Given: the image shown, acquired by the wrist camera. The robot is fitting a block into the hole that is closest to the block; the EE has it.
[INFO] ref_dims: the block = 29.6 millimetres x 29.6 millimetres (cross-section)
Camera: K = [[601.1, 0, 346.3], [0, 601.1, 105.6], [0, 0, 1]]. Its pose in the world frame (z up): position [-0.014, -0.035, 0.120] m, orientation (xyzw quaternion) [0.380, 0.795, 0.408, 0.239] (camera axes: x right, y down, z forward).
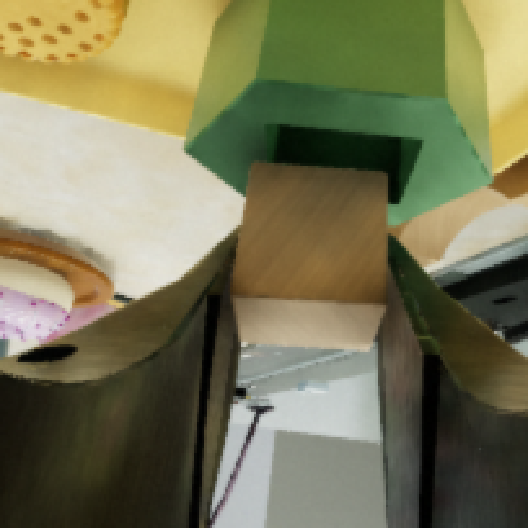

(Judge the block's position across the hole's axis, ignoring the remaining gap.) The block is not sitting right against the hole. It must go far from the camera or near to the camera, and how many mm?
Near to the camera, by 11.2 mm.
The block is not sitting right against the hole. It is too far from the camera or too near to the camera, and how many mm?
Too far from the camera, by 11.2 mm.
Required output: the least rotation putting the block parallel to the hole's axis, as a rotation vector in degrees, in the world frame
[-1, 5, 0]
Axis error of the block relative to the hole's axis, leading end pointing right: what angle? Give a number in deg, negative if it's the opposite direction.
-1
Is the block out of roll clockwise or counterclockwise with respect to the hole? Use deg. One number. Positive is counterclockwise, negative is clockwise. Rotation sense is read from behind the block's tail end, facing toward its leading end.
1
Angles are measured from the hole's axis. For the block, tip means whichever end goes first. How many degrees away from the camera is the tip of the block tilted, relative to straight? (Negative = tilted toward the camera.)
5°
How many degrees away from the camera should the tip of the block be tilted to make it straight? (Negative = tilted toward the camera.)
-5°
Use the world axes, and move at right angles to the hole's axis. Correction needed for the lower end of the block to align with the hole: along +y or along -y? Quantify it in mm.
-y, 2.5 mm
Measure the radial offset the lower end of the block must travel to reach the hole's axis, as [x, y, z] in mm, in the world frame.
[-11.8, -2.5, 0.0]
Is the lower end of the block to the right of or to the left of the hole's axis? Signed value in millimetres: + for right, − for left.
-4.3
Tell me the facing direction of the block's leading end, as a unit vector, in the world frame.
[0.08, 0.03, -1.00]
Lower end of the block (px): (317, 199)
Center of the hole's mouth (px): (339, 168)
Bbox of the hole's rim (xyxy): [264, 122, 424, 205]
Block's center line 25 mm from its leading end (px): (308, 304)
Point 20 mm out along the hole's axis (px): (331, 255)
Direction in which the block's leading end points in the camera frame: [0.04, -0.78, 0.62]
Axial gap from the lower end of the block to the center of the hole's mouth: 2.7 mm
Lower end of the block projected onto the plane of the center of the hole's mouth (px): (318, 188)
